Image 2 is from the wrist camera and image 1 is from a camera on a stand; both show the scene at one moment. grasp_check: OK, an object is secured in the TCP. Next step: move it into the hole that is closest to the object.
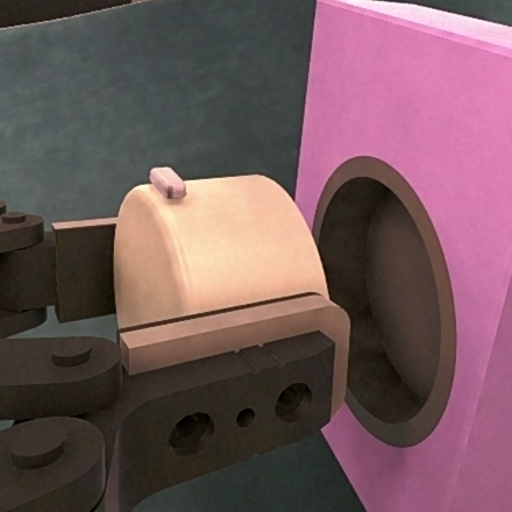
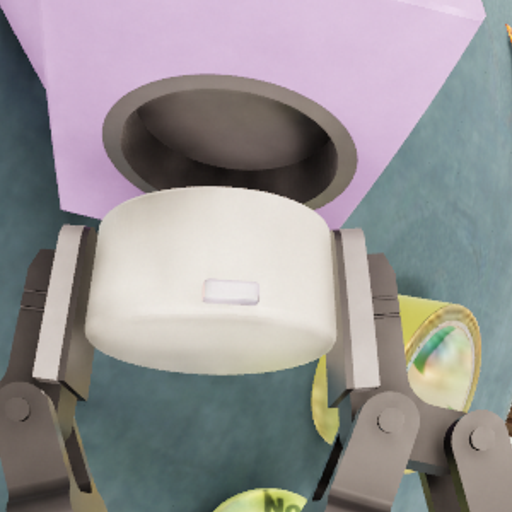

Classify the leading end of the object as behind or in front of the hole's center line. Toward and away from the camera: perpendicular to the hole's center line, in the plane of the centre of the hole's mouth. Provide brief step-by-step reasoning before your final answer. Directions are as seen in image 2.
Image 2: leading end at [214, 242], hole at [227, 160]
Image 1: leading end at [266, 296], hole at [367, 296]
Let g be the gap along the axis, d the offset away from image 2's camera, and s the offset to the right in image 2
s ≈ 0.0 mm
In image 2 it looks 19.8 mm out along the axis: 0.84 g + 0.55 d = 19.8
In image 1 it looks -3.4 mm across the axis (down is positive): 0.86 d + 0.52 s = -3.4
Solving: g = 26.2 mm, d = -4.0 mm
Final answer: in front

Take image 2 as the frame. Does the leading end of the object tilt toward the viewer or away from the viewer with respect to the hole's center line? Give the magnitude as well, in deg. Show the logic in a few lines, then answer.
If it were straight, the object would be seen about 65° from end-on
It's seen about 65° from end-on
Its tail end leans 65 - 65 = 0°
Final answer: 0°

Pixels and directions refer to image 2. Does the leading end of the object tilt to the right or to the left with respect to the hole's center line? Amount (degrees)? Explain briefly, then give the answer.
Leading end at [214, 242]
20 mm back along its center line: [211, 322]
If it were straight, that would be at [200, 321]
The difference has a component of 10.8 px to the right
At about 4.55 px/mm, that's 10.8 / 4.55 = 2.4 mm
Its tail end leans asin(2.4 / 20) = 7° that way, so its leading end points to the left
Final answer: left, 7°
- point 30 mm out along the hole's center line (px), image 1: [249, 315]
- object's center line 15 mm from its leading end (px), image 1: [202, 310]
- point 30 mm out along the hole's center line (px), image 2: [210, 263]
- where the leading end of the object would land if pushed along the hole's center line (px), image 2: [229, 152]
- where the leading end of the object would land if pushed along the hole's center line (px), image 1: [369, 281]

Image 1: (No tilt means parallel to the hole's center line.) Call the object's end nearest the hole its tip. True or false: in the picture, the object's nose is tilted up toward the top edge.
True

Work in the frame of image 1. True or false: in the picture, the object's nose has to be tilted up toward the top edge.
False
